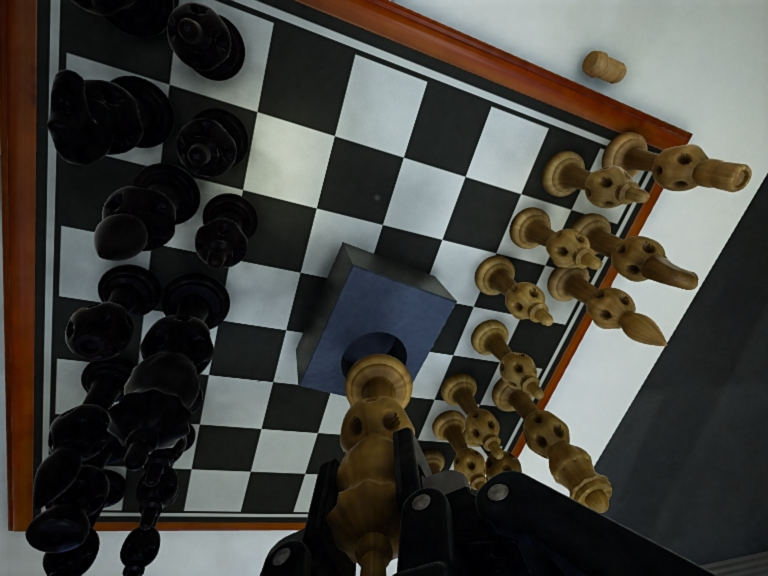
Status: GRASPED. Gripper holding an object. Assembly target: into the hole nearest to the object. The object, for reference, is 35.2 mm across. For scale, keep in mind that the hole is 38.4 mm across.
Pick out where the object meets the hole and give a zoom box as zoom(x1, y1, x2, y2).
zoom(230, 206, 600, 576)
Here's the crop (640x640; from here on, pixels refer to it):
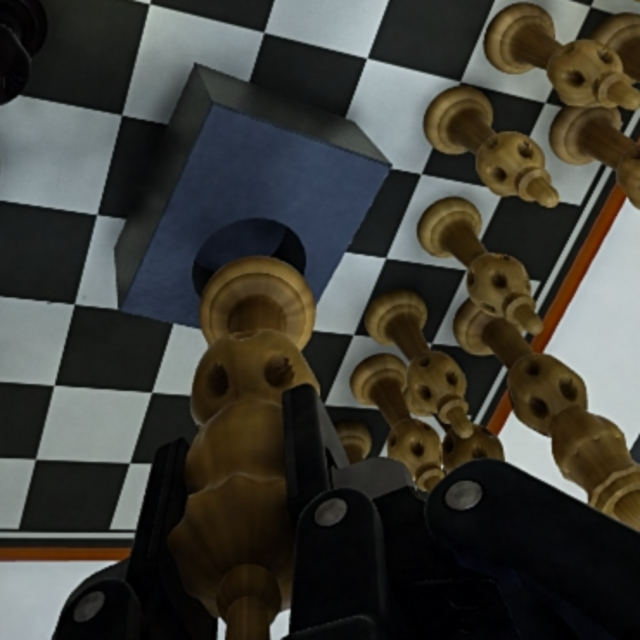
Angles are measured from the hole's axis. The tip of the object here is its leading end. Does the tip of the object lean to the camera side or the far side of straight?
It leans to the far side, by 17°.
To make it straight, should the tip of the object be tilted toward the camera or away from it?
The tip should be tilted 17° toward the camera.
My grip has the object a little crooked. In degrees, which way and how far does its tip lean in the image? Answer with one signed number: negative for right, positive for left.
-8°
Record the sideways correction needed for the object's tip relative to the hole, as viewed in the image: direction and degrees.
Left, 8°
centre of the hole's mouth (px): [250, 269]
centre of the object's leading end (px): [257, 308]
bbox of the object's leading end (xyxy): [200, 254, 314, 361]
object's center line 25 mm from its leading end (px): [256, 346]
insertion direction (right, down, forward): [-0.22, -0.40, 0.89]
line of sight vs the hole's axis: 36°
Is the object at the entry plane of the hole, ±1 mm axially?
no
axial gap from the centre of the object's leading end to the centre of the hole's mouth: 20 mm
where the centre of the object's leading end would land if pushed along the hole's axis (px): [244, 271]
